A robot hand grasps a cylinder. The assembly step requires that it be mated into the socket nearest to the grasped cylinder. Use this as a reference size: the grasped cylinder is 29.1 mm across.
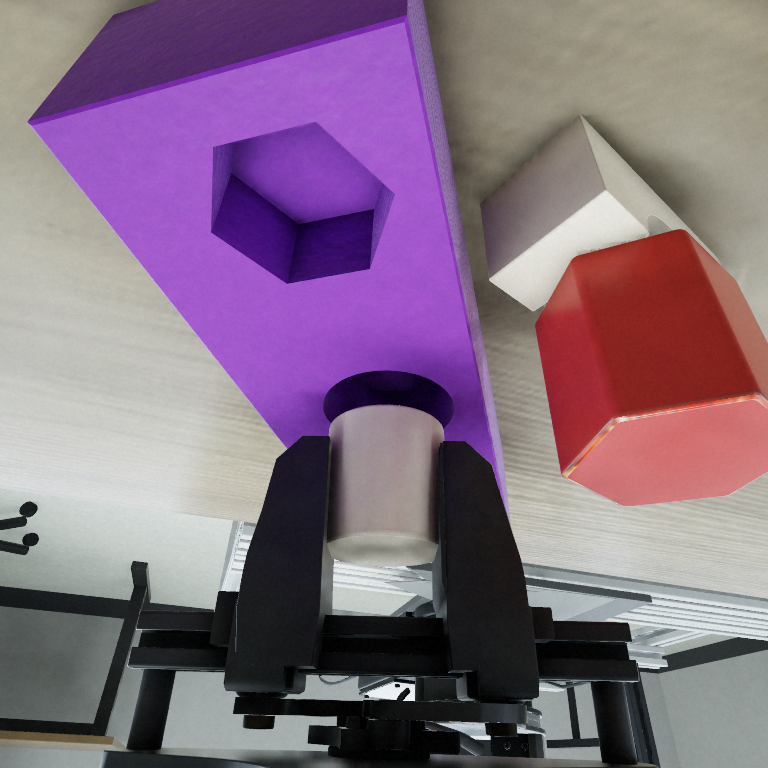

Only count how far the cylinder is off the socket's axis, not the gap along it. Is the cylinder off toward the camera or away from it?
away
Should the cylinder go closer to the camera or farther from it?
Closer
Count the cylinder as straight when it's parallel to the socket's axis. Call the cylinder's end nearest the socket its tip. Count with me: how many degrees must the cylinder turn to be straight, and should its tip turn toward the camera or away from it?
5 degrees, away from the camera.
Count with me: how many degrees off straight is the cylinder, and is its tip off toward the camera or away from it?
5 degrees, toward the camera.
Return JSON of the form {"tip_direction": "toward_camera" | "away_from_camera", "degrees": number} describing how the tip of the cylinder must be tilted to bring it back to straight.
{"tip_direction": "away_from_camera", "degrees": 5}
